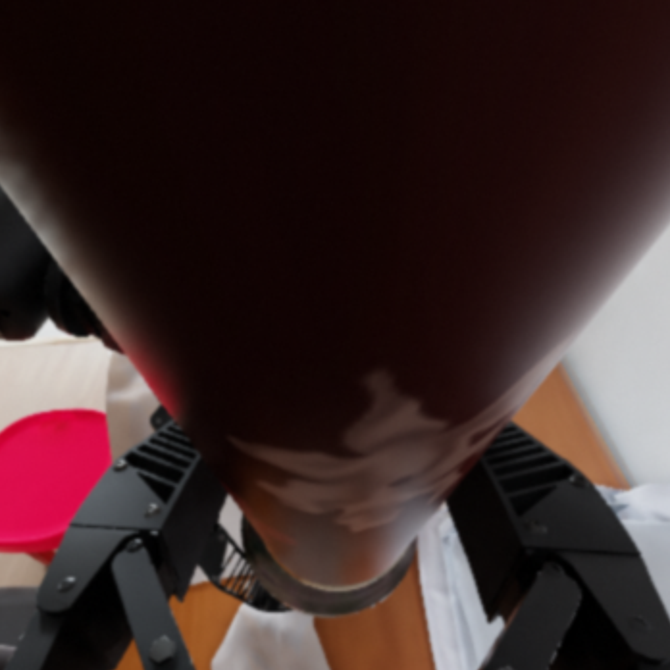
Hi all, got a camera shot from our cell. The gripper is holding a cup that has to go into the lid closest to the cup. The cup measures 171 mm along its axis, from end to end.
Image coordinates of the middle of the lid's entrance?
(328, 515)

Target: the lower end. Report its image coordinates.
(334, 517)

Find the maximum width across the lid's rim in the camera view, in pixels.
140

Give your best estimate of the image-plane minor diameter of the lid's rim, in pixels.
130

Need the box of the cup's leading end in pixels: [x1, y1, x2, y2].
[265, 455, 407, 591]

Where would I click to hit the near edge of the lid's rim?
(328, 588)

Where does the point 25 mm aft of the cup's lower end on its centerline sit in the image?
(335, 493)

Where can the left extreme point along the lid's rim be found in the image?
(259, 514)

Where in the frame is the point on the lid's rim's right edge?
(399, 516)

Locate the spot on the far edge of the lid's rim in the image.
(328, 455)

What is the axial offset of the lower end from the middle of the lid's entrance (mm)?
18

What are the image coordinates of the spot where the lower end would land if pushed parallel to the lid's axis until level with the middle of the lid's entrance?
(334, 531)

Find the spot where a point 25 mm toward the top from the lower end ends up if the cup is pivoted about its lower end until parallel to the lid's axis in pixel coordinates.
(335, 492)

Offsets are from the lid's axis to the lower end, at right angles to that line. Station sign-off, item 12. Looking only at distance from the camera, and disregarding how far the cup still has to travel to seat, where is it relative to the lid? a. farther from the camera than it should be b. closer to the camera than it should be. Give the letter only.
b

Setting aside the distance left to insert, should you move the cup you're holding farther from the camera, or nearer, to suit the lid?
Farther

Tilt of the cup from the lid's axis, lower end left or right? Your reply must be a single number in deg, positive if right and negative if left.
0
